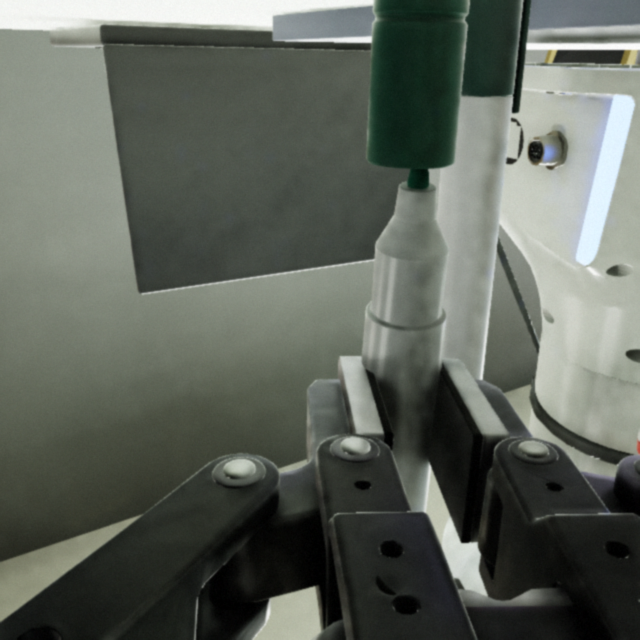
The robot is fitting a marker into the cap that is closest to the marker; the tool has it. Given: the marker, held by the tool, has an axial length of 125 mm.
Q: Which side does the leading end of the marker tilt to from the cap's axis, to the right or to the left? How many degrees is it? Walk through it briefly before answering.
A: Leading end at (419, 164)
50 mm back along its center line: (399, 393)
If it were straight, that would be at (406, 408)
The difference has a component of 7.7 px to the left
At about 4.76 px/mm, that's 7.7 / 4.76 = 1.6 mm
Its rear end leans asin(1.6 / 50) = 2° that way, so its leading end points to the right
So: right, 2°
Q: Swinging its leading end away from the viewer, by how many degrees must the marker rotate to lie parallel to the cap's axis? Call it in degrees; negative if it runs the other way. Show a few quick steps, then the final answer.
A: Leading end at (419, 164)
50 mm back along its center line: (399, 393)
If it were straight, that would be at (406, 408)
The difference has a component of 13.1 px away from the viewer
At about 2.15 px/mm, that's 13.1 / 2.15 = 6.1 mm
Its rear end leans asin(6.1 / 50) = 7° that way, so its leading end points toward the viewer
So: 7
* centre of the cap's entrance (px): (410, 161)
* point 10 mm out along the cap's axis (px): (407, 216)
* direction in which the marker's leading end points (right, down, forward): [0.02, -0.88, -0.47]
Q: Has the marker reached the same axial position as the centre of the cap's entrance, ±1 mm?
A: yes
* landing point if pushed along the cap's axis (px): (420, 161)
